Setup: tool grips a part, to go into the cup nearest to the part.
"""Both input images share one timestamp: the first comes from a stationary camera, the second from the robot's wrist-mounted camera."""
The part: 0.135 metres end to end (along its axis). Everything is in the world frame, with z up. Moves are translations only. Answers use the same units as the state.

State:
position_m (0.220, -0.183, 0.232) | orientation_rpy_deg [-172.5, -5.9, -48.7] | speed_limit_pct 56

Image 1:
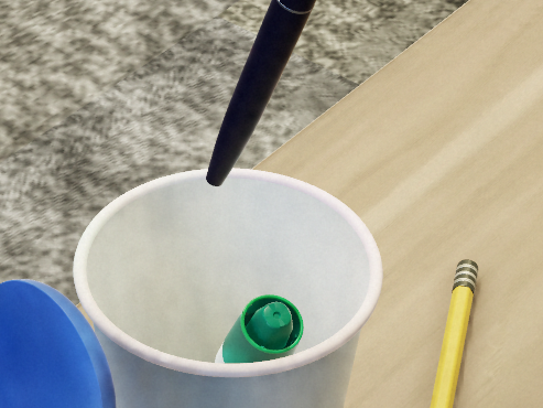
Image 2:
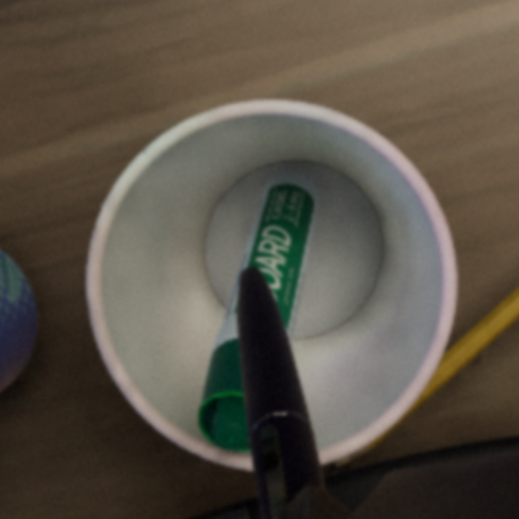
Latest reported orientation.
[-172.5, -5.9, -48.7]
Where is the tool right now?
(0.220, -0.183, 0.232)
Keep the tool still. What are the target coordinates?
(0.220, -0.183, 0.232)
